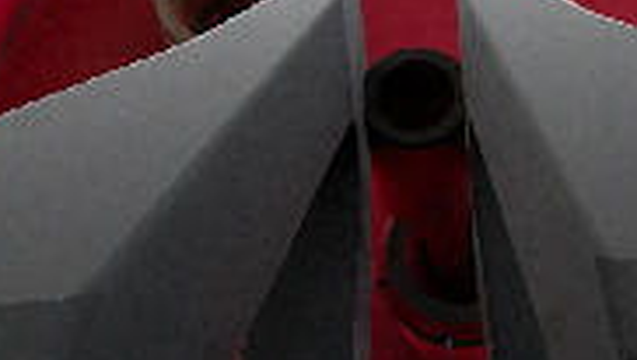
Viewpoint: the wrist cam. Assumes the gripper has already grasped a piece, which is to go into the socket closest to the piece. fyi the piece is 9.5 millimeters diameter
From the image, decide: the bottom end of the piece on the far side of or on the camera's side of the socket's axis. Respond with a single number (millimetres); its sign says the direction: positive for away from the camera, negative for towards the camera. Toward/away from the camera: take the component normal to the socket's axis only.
4.5

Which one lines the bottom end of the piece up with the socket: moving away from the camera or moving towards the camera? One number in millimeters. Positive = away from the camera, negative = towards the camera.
-4.5

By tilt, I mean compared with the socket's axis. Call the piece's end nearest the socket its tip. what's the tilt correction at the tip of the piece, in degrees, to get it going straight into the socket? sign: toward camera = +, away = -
-3.5°

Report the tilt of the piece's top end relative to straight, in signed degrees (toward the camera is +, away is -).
-3.5°

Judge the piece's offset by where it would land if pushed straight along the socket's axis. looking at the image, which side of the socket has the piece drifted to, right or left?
left

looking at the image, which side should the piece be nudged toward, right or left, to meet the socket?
right
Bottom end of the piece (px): [425, 179]
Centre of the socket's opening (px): [459, 248]
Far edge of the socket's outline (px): [452, 196]
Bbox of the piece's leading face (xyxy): [371, 131, 478, 229]
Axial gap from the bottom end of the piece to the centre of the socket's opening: 6.3 mm
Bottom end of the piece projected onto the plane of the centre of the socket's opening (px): [429, 206]
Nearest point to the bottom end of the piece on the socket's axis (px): [457, 223]
